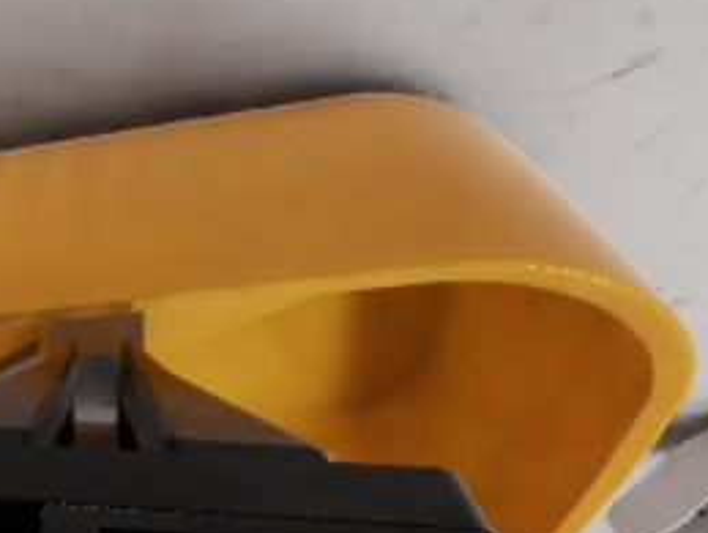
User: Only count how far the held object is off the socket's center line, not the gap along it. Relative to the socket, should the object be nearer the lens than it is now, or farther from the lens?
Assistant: Farther
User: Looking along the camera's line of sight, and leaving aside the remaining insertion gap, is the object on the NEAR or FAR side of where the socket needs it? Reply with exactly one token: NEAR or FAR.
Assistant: NEAR
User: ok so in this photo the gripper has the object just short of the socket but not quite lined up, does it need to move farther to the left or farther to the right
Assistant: farther to the left
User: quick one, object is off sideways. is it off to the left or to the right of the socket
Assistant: to the right
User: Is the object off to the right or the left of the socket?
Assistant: It's off to the right.
